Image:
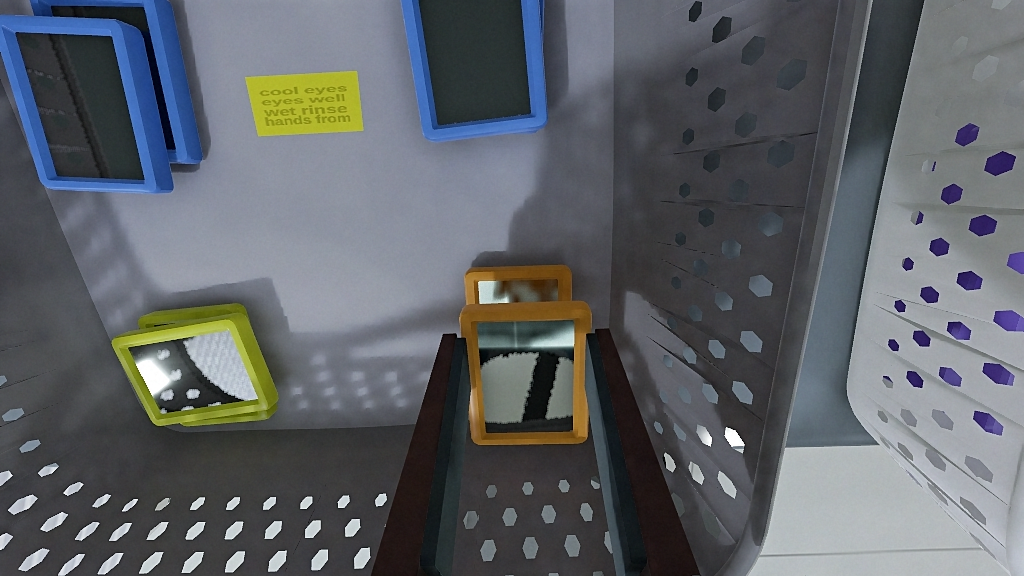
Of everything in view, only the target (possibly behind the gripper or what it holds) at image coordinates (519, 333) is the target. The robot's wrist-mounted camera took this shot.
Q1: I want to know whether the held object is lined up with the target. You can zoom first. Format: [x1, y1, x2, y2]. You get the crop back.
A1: [390, 200, 660, 470]
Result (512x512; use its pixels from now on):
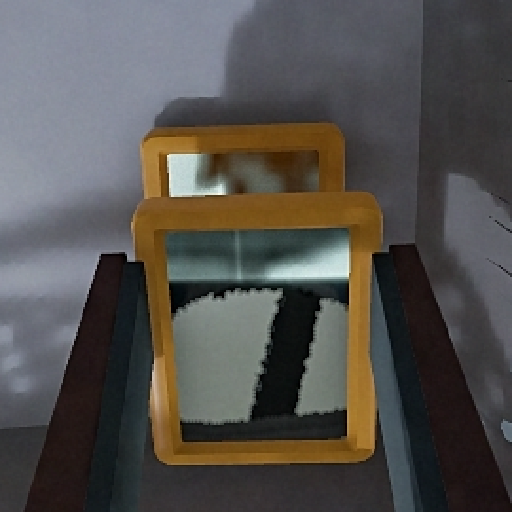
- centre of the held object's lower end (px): [259, 324]
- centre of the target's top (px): [246, 253]
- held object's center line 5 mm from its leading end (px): [260, 339]
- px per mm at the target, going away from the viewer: 4.4
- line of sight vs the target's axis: 23°
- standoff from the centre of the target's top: 20.8 mm
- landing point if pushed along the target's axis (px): [257, 275]
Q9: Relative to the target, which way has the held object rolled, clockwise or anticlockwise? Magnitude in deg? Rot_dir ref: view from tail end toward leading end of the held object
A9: 0°
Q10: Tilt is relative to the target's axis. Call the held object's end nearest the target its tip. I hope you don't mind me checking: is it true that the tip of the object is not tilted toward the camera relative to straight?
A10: No
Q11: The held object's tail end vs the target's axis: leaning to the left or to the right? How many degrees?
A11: left, 1°
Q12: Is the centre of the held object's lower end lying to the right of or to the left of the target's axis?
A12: right
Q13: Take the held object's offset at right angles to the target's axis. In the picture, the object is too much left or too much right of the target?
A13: Too much right
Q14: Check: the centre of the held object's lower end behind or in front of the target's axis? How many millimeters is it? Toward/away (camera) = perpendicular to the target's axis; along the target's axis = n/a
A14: behind, 5.1 mm
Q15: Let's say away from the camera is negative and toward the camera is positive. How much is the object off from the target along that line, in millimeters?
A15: -5.1 mm
